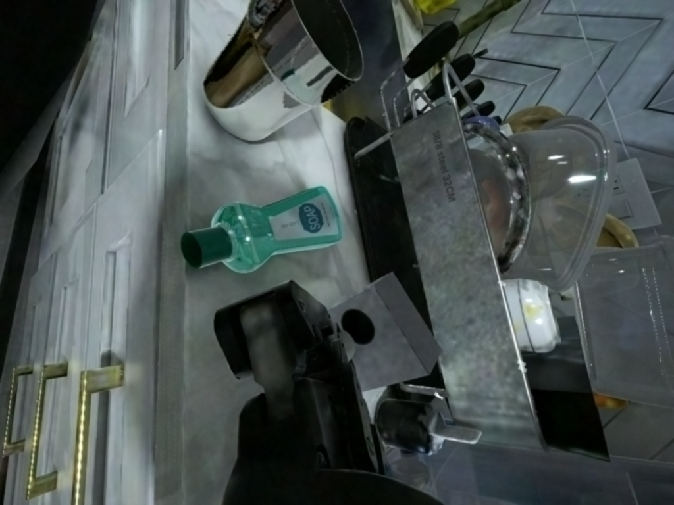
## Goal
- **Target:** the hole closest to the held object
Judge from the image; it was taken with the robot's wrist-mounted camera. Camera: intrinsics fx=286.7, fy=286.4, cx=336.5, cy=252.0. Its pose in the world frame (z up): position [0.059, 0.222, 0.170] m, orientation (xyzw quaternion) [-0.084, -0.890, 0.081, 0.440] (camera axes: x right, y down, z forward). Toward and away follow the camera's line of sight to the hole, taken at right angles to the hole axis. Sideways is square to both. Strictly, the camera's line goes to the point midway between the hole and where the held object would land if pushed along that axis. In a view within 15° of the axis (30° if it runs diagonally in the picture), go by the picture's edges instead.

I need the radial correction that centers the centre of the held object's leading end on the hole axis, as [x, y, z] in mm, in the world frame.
[1.0, -5.5, 9.0]

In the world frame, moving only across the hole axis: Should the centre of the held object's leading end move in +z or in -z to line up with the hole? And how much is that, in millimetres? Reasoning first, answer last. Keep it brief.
Move down in the image ≈ -0.4 mm, along [-0.15, 0.86, 0.49]
Move away from the camera ≈ -10.5 mm, along [-0.09, 0.48, -0.87]
z: -0.4 × 0.49 + -10.5 × -0.87 = 8.9 mm
So: +z, 8.9 mm

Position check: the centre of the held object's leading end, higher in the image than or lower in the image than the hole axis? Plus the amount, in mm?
lower, 0.4 mm

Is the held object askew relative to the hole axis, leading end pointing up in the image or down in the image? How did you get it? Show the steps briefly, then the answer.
Leading end at [340, 343]
10 mm back along its center line: [333, 351]
If it were straight, that would be at [332, 351]
The difference has a component of 1.7 px down in the image
At about 1.61 px/mm, that's 1.7 / 1.61 = 1.1 mm
Its rear end leans asin(1.1 / 10) = 6° that way, so its leading end points up in the image
So: up

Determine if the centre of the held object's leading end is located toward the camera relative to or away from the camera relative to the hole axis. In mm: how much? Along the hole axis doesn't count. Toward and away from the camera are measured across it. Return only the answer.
away, 10.5 mm

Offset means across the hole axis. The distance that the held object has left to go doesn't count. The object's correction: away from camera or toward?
Toward the camera.

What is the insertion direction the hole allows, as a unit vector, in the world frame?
[-0.98, -0.17, 0.00]

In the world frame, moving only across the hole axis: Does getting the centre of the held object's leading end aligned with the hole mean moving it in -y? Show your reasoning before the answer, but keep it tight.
Move down in the image ≈ -0.4 mm, along [-0.15, 0.86, 0.49]
Move away from the camera ≈ -10.5 mm, along [-0.09, 0.48, -0.87]
y: -0.4 × 0.86 + -10.5 × 0.48 = -5.4 mm
So: yes

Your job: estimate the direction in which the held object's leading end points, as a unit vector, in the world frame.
[-0.97, -0.24, -0.09]
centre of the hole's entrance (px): [357, 326]
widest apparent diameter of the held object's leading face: 35 px
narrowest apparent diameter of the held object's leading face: 25 px
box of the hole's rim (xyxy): [342, 310, 373, 343]
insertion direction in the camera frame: [0.55, -0.25, 0.80]
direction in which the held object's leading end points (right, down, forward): [0.46, -0.29, 0.84]
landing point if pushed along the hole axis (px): [349, 335]
